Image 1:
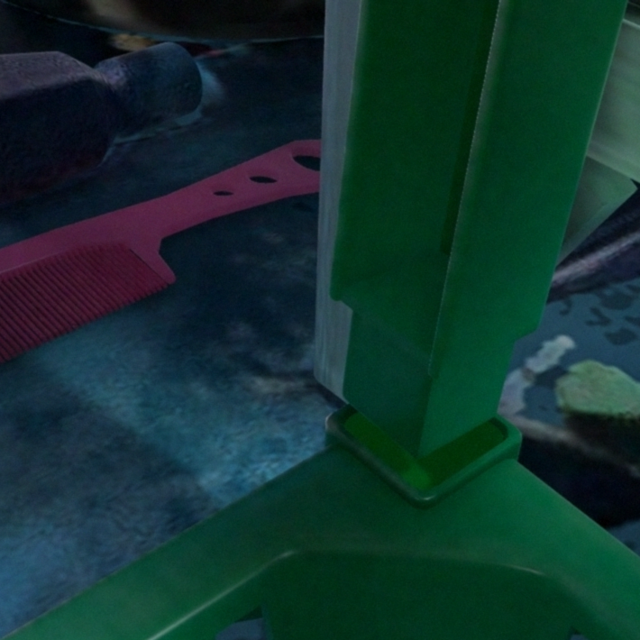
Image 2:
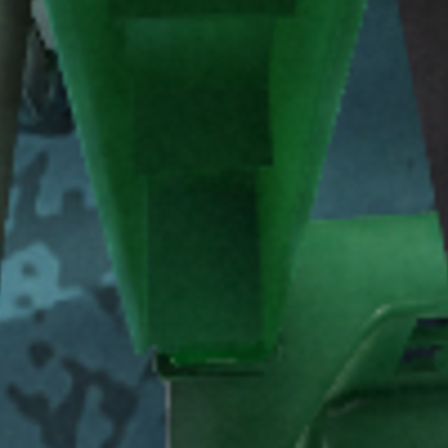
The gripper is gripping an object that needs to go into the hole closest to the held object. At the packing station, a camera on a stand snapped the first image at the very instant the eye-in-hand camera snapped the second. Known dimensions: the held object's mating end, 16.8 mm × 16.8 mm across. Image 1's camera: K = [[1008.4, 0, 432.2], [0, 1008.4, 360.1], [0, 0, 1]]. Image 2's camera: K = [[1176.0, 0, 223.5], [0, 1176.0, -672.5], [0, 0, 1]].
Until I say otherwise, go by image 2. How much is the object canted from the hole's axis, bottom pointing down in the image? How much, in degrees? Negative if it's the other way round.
4

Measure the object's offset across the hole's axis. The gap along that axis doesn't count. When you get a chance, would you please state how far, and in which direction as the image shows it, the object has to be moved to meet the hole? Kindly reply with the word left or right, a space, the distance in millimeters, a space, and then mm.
right 2.2 mm

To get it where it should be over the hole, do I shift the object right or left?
right

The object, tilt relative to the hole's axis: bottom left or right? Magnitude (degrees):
0°

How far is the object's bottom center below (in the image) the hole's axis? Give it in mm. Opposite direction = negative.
-0.5
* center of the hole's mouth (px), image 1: (425, 425)
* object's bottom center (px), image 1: (418, 408)
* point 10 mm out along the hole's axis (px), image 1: (432, 373)
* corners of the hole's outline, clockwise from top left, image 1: (335, 418), (426, 367), (513, 432), (423, 492)
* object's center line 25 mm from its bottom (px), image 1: (446, 264)
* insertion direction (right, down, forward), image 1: [-0.10, 0.76, 0.65]
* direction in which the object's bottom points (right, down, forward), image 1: [-0.15, 0.77, 0.61]
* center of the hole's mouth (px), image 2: (216, 289)
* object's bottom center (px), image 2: (203, 284)
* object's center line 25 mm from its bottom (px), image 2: (203, 252)
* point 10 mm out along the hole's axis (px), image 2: (217, 282)
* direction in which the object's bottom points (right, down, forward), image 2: [-0.01, 0.74, 0.67]
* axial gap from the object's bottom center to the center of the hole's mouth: 1.5 mm
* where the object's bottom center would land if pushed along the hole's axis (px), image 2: (203, 285)
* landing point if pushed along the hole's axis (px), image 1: (417, 415)

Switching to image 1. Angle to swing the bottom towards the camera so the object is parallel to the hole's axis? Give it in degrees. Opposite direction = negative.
-2

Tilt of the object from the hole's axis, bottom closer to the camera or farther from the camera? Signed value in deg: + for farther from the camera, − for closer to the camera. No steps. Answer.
-2
